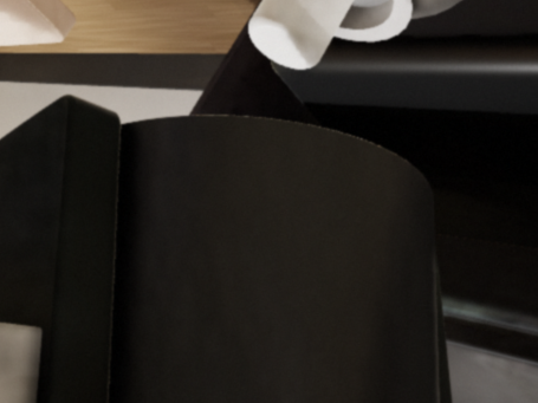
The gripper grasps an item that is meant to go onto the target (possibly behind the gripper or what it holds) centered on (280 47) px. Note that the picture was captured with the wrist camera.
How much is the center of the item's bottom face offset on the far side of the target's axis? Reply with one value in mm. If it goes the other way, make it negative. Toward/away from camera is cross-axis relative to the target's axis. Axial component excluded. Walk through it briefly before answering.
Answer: Leading end at (239, 196), target at (280, 47)
Gap along the axis ≈ 24.4 mm
Pushed straight on, it lands at (318, 58)
Its miss has a component of 9.8 px closer to the camera
Scale that way ≈ 3.19 px/mm
Offset = 9.8 / 3.19 = 3.1 mm
Answer: -3.1

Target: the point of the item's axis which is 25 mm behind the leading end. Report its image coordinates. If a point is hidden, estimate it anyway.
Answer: (226, 386)

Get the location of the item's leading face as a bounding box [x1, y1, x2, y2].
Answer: [49, 112, 433, 256]

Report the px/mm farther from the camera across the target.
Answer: 3.1
